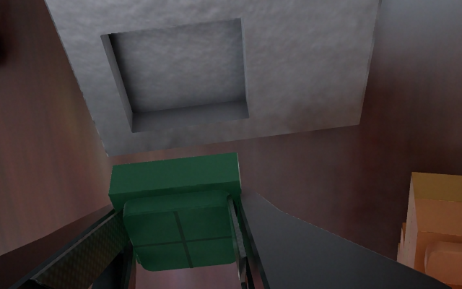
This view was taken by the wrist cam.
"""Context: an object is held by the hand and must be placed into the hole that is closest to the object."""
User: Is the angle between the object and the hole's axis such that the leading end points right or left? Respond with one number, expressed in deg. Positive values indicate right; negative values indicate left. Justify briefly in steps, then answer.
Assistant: Leading end at (184, 197)
10 mm back along its center line: (184, 228)
If it were straight, that would be at (186, 229)
The difference has a component of 2.1 px left
At about 3.91 px/mm, that's 2.1 / 3.91 = 0.5 mm
Its rear end leans asin(0.5 / 10) = 3° that way, so its leading end points right
Answer: 3
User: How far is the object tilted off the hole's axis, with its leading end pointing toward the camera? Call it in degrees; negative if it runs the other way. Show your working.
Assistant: If it were straight, the object would be seen about 54° from end-on
It's seen about 51° from end-on
Its rear end leans 54 - 51 = 3° toward the camera, so its leading end points away from the camera
Answer: -3
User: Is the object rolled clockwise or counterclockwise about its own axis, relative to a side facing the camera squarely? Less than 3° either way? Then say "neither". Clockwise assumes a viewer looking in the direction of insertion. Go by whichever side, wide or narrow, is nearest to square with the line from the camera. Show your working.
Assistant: Across its leading end, its midline runs from (127, 203) to (242, 191)
Square to the camera, that would run from (126, 197) to (242, 197)
So it's rolled about 10° counterclockwise
Answer: Counterclockwise
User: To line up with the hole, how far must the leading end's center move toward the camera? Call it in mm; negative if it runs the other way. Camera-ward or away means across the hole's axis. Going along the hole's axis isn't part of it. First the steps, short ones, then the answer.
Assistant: Leading end at (184, 197), hole at (182, 80)
Gap along the axis ≈ 24.9 mm
Pushed straight in, it lands at (181, 131)
Its miss has a component of 49.9 px away from the camera
Scale that way ≈ 2.51 px/mm
Offset = 49.9 / 2.51 = 19.9 mm
Answer: 19.9
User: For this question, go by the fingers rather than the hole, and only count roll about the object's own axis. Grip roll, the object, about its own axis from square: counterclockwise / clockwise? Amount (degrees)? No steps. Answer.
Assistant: 0°
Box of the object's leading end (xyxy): [112, 151, 246, 236]
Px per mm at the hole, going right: 3.7
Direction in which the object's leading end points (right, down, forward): [-0.06, -0.71, 0.71]
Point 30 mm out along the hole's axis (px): (187, 165)
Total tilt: 4°
